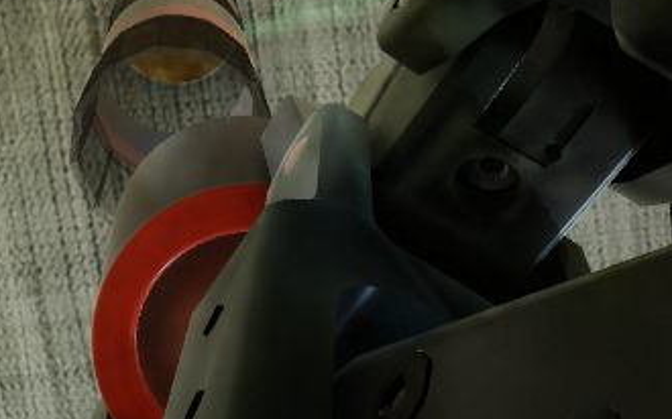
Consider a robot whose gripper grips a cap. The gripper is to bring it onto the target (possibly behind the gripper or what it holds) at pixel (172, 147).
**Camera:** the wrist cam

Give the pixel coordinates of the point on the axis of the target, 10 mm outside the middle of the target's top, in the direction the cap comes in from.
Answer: (171, 164)
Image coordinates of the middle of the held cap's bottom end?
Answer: (243, 243)
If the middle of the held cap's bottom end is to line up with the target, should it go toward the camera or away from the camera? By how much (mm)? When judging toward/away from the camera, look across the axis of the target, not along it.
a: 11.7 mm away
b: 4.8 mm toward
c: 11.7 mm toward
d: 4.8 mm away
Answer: c
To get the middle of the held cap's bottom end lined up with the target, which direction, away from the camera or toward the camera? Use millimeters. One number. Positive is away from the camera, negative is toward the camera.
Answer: -11.7
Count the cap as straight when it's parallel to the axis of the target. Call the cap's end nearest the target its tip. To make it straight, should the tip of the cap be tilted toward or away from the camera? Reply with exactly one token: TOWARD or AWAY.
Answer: TOWARD
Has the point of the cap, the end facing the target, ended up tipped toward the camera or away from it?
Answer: Away from it
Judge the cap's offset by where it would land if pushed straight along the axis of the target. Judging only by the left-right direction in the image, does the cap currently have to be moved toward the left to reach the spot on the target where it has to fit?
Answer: Yes
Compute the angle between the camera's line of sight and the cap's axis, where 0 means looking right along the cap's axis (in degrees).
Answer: 16.8°
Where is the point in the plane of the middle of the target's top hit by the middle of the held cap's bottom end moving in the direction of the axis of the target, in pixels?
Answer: (239, 214)
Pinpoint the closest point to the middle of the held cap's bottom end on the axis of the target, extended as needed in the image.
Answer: (171, 170)
